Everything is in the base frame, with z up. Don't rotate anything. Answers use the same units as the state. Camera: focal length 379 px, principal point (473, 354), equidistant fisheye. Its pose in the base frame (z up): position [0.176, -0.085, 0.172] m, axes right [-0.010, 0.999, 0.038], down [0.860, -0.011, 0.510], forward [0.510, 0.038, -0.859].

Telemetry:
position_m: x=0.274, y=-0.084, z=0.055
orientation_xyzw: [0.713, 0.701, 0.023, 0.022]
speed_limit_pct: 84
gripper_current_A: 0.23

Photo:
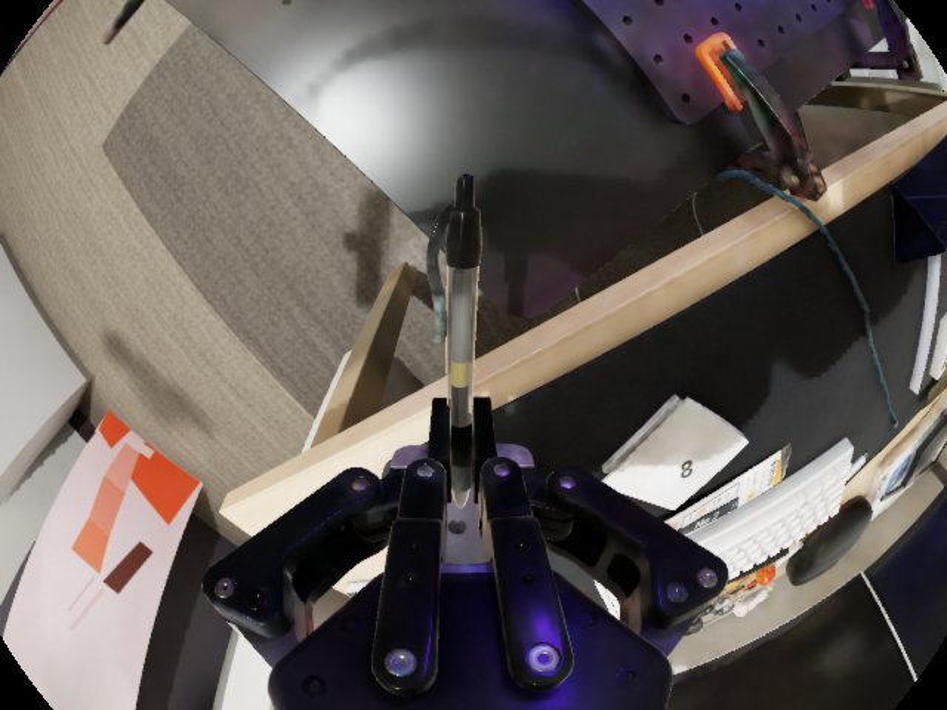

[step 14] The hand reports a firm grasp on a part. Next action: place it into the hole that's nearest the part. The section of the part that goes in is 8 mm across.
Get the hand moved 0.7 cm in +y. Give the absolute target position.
x=0.274, y=-0.077, z=0.055
